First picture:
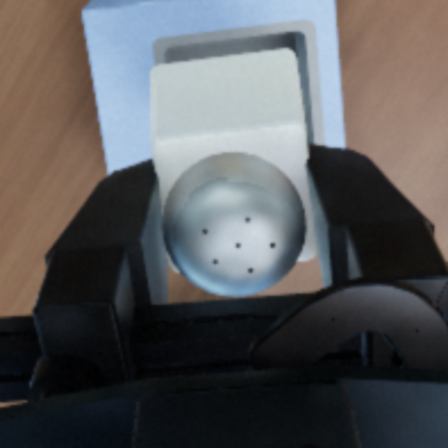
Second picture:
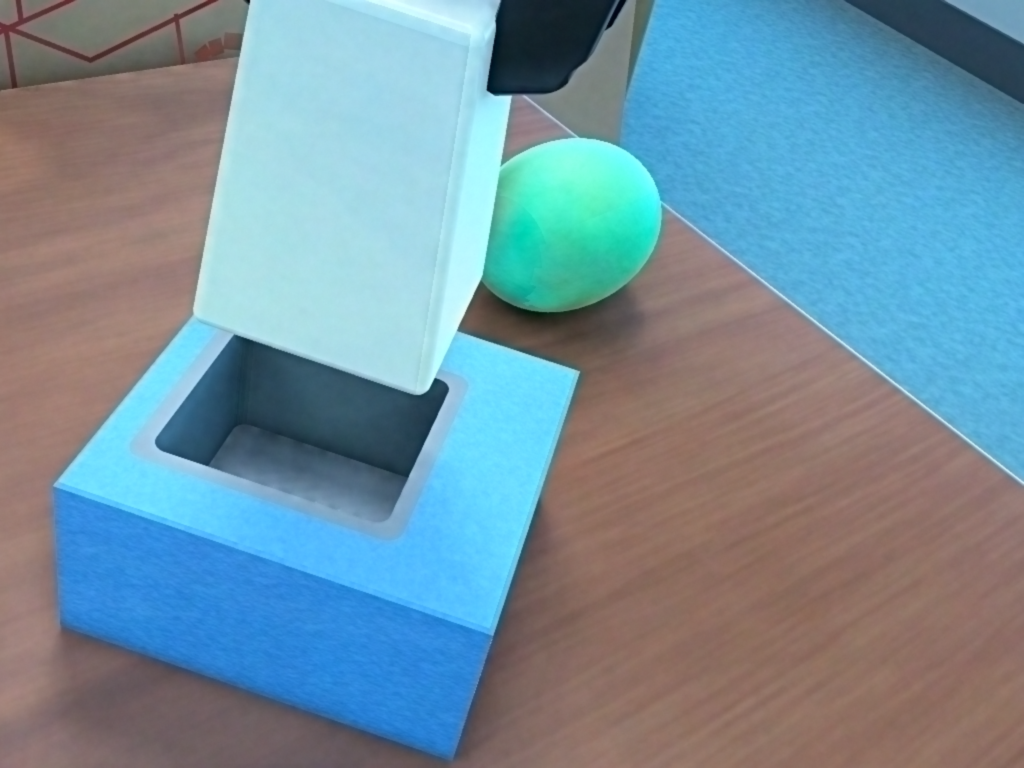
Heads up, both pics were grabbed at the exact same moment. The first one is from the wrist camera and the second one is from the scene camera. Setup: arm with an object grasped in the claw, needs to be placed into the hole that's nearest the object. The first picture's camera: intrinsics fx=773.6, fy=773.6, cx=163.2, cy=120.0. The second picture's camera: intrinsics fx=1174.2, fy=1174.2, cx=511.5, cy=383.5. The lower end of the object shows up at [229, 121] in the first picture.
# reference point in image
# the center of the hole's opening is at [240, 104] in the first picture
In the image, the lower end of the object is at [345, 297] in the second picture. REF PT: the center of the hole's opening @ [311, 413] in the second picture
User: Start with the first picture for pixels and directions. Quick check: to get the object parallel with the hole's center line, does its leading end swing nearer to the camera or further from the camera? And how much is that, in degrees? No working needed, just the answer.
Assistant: 0.7° nearer

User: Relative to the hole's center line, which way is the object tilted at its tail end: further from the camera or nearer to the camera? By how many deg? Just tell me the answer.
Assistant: 0.7° nearer
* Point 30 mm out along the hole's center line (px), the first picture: [247, 134]
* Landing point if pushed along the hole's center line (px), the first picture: [225, 92]

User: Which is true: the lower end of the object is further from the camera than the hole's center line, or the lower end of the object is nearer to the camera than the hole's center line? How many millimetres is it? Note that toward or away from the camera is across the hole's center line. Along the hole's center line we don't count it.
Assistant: 4 mm nearer

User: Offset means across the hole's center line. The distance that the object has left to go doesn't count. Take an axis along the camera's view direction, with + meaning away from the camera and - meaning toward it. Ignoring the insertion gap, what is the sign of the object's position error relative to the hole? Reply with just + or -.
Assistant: -
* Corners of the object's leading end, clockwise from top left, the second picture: [278, 207], [483, 275], [424, 402], [187, 323]
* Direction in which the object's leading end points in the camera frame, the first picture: [0.06, -0.28, 0.96]
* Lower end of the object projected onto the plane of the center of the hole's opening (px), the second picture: [324, 435]
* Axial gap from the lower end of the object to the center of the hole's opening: 30 mm
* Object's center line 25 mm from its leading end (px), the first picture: [232, 152]
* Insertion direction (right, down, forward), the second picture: [-0.21, 0.75, 0.63]
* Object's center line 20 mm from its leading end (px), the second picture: [364, 190]
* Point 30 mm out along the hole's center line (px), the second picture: [330, 275]

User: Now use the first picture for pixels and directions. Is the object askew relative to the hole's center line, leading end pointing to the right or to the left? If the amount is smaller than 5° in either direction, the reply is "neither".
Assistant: neither

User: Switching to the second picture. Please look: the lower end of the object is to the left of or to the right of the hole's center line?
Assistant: Right
